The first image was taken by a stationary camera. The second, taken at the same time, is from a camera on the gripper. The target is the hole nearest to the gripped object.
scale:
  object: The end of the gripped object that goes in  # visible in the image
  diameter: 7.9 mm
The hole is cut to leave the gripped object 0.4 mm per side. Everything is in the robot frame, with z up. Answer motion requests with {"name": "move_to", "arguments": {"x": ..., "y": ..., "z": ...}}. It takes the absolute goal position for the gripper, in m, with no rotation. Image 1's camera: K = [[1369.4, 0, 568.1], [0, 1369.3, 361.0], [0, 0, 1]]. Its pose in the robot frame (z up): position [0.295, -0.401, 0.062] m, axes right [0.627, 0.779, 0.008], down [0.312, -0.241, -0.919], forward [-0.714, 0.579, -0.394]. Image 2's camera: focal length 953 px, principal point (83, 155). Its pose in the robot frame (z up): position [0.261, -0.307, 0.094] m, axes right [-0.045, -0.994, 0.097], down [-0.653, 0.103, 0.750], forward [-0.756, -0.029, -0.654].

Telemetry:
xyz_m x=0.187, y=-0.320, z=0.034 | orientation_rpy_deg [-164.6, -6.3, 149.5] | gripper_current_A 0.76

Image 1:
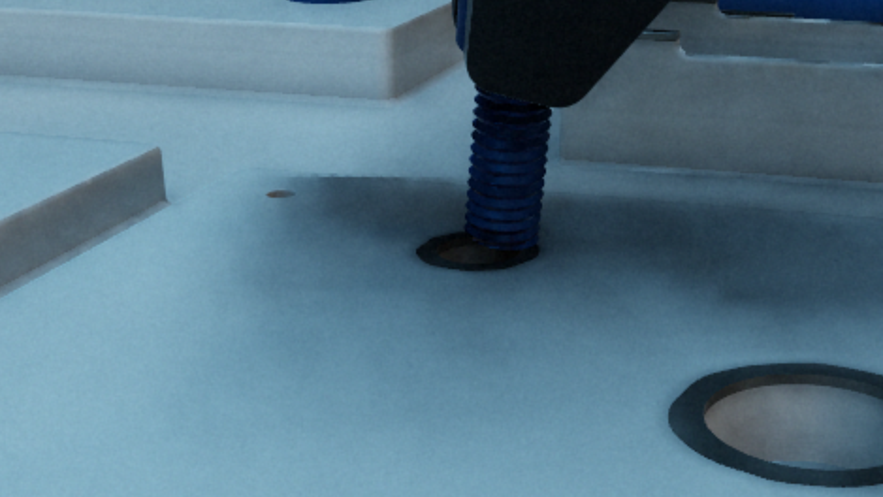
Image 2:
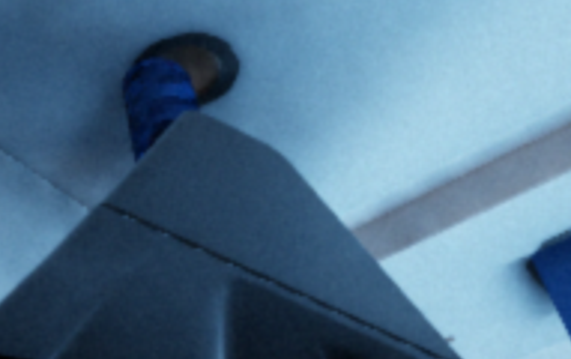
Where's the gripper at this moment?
x=0.187, y=-0.320, z=0.034
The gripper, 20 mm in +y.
{"name": "move_to", "arguments": {"x": 0.187, "y": -0.300, "z": 0.034}}
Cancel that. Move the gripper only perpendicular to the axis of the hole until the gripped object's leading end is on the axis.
{"name": "move_to", "arguments": {"x": 0.187, "y": -0.323, "z": 0.034}}
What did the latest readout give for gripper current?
0.76 A
